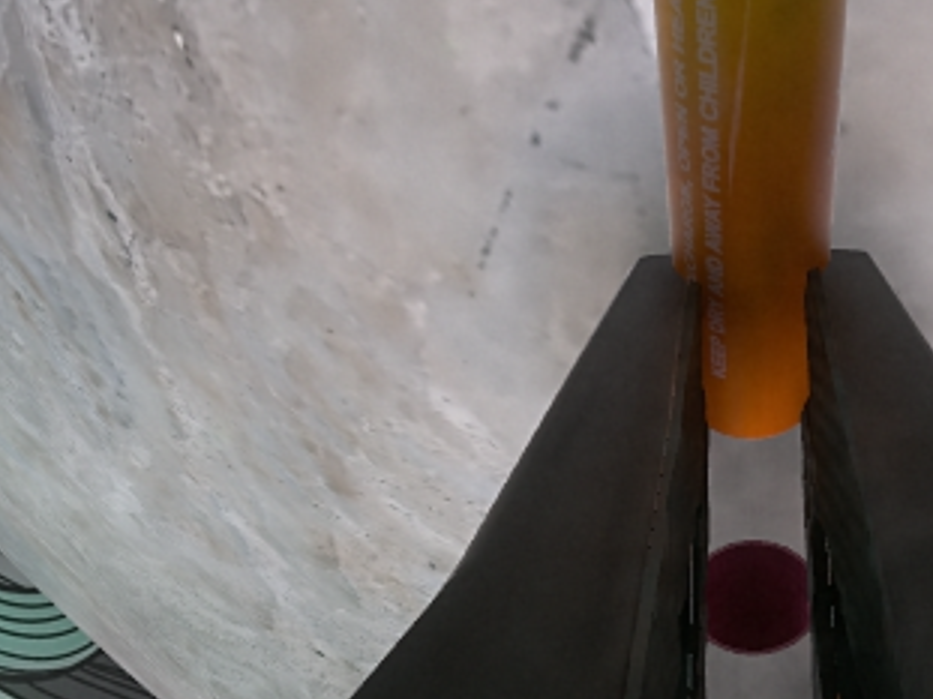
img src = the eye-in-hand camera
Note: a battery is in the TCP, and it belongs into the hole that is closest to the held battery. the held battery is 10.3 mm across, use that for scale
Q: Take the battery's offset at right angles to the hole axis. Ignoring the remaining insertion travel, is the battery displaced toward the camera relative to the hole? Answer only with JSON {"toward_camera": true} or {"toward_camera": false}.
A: {"toward_camera": false}
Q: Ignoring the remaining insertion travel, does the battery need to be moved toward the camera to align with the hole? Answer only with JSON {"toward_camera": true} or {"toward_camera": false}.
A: {"toward_camera": true}
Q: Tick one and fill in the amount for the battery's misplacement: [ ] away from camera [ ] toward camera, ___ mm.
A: Away from camera, 2.3 mm
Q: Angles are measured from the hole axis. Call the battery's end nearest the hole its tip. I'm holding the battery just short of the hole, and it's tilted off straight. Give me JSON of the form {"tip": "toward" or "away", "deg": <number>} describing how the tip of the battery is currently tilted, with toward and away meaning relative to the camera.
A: {"tip": "away", "deg": 4.5}
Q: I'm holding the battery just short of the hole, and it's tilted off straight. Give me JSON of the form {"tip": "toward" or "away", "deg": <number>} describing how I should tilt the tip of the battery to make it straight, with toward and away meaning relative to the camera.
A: {"tip": "toward", "deg": 4.5}
